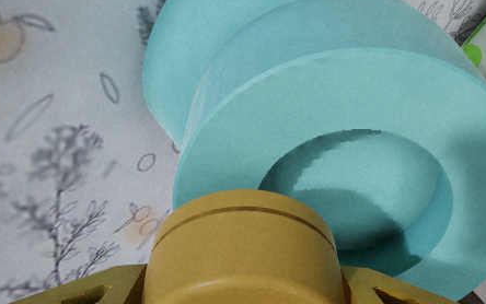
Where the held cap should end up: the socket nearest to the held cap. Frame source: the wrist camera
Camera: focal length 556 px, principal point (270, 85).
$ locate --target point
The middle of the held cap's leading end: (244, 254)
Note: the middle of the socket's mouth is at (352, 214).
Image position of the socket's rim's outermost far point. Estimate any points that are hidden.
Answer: (355, 285)
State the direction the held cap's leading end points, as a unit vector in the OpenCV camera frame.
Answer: [-0.03, -0.55, 0.83]
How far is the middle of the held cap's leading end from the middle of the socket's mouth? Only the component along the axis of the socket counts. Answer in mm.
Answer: 9.6 mm
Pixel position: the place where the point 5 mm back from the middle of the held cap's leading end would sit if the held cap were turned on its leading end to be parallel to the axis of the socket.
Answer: (243, 278)
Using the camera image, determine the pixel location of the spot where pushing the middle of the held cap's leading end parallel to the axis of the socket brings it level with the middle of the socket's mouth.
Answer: (245, 215)
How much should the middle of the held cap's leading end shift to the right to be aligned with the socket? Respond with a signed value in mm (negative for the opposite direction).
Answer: 19.0
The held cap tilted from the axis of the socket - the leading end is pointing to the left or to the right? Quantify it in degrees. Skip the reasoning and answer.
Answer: 0.3° left
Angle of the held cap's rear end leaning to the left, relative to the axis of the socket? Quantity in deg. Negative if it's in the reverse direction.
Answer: -0.3
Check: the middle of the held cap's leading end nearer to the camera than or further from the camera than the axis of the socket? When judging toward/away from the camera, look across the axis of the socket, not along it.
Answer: nearer
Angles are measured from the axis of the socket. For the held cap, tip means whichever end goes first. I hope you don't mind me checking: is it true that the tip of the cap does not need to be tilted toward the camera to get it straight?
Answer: Yes
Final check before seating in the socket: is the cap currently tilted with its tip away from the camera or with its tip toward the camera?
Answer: It is tilted with its tip 6.4° toward the camera.
